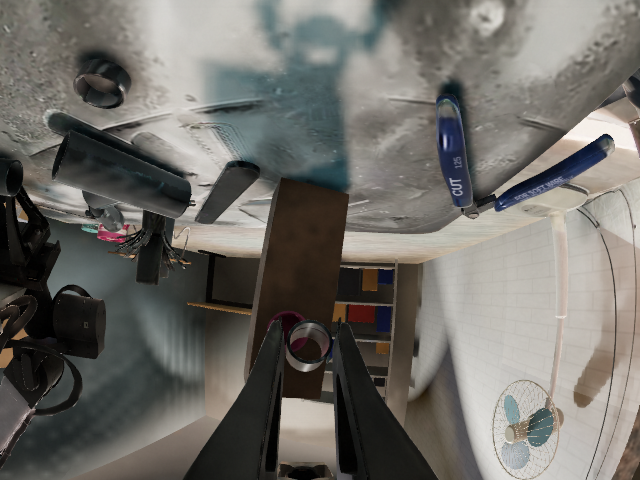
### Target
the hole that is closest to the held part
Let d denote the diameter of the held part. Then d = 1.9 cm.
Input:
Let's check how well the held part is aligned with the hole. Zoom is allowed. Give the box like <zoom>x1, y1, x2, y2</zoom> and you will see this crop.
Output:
<zoom>230, 280, 350, 400</zoom>
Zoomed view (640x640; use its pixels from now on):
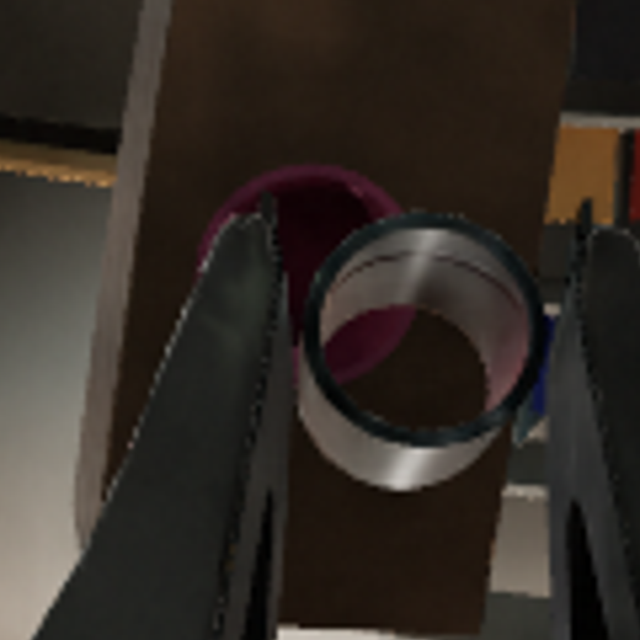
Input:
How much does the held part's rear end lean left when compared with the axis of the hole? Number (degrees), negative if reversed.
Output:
8
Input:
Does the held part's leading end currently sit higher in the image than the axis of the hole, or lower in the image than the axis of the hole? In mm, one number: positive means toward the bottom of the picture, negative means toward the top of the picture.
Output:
6.2
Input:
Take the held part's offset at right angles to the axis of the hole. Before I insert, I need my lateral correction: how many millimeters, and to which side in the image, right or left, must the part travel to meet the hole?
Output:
3.2 mm, left
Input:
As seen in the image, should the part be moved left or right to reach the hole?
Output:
Left
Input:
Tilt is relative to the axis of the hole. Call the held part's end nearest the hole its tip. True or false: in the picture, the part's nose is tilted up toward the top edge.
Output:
False
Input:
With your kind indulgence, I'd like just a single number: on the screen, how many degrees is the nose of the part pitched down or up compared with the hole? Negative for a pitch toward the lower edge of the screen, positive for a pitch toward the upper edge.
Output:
-26°
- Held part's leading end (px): [399, 389]
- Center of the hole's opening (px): [310, 278]
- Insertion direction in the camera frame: [-0.30, 0.14, 0.94]
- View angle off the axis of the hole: 15°
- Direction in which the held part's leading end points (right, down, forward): [-0.13, 0.57, 0.81]
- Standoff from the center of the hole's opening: 25.9 mm
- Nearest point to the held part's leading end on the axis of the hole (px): [365, 326]
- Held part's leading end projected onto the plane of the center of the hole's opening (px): [339, 332]
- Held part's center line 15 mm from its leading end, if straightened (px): [445, 432]
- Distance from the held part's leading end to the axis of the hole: 7.0 mm
